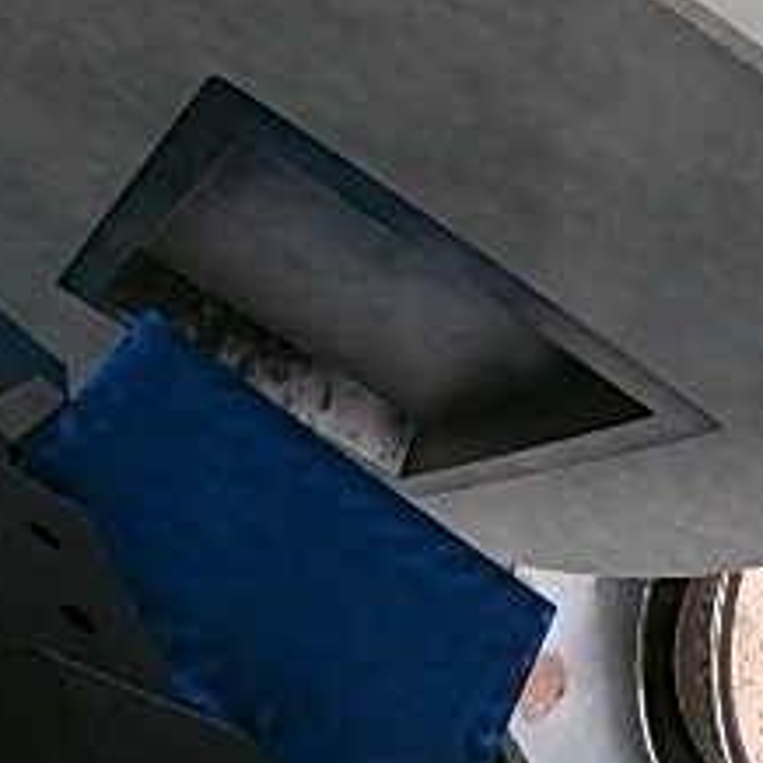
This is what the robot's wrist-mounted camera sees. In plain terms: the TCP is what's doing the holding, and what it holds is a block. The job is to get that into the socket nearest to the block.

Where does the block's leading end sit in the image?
(263, 531)
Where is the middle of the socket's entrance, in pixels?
(343, 350)
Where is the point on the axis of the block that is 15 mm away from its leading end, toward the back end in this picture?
(210, 615)
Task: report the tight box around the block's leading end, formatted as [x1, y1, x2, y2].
[45, 306, 561, 671]
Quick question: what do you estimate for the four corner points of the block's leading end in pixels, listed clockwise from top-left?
(147, 306), (561, 608), (337, 671), (45, 463)
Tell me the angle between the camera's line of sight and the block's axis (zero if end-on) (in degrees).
66
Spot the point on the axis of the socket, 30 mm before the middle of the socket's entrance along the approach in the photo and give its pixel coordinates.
(259, 535)
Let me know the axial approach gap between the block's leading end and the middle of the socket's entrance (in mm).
27.0
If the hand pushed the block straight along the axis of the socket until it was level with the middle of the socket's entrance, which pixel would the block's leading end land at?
(334, 375)
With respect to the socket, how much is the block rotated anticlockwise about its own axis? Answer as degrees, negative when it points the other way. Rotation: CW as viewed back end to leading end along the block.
+6
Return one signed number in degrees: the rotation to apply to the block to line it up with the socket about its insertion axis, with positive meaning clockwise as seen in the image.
6
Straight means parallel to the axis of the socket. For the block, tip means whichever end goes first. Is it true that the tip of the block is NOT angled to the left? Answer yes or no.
yes
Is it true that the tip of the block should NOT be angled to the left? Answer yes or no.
no
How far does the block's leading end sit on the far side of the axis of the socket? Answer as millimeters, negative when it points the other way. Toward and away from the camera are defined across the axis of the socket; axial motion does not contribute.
+10.0
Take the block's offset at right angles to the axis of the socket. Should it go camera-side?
Yes.
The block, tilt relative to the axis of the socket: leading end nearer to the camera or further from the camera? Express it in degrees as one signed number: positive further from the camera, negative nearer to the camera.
+10
